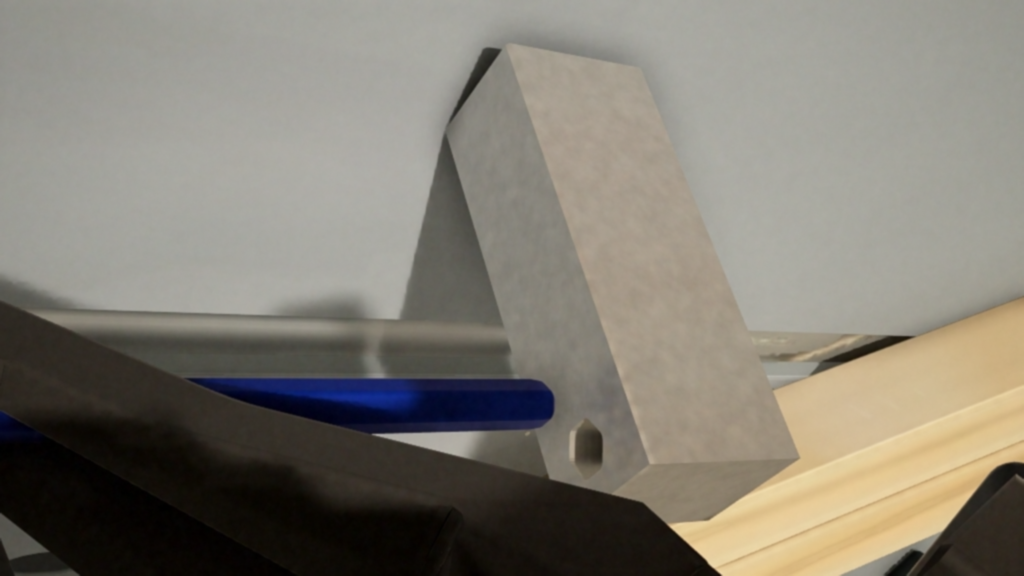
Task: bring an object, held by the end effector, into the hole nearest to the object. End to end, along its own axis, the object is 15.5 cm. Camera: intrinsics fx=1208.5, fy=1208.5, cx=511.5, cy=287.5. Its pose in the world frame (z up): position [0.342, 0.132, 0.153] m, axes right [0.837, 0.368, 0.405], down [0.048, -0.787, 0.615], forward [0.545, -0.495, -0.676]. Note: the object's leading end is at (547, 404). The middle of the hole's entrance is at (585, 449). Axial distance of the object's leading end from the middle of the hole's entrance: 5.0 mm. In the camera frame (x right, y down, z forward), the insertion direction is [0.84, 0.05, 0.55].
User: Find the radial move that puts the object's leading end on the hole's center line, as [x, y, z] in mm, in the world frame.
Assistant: [0.0, -3.3, 5.3]
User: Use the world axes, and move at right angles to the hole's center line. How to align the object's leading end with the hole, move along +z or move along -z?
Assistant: +z
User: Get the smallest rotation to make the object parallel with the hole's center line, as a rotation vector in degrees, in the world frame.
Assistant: [0, -1, 1]
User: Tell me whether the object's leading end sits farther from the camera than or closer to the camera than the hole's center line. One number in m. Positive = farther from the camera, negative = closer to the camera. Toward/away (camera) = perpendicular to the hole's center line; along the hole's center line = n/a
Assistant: 0.001
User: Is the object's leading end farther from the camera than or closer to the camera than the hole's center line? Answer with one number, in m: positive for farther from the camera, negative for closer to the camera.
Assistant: 0.001
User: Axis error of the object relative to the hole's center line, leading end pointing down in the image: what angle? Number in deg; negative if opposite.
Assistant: 0
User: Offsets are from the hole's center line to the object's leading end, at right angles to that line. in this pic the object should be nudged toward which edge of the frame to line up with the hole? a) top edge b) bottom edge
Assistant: b
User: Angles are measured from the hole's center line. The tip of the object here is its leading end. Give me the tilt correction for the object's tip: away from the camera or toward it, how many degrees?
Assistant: Toward the camera, 2°
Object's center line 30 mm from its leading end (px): (343, 406)
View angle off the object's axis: 53 degrees
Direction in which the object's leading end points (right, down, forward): [0.82, 0.05, 0.57]
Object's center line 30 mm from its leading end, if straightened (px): (339, 405)
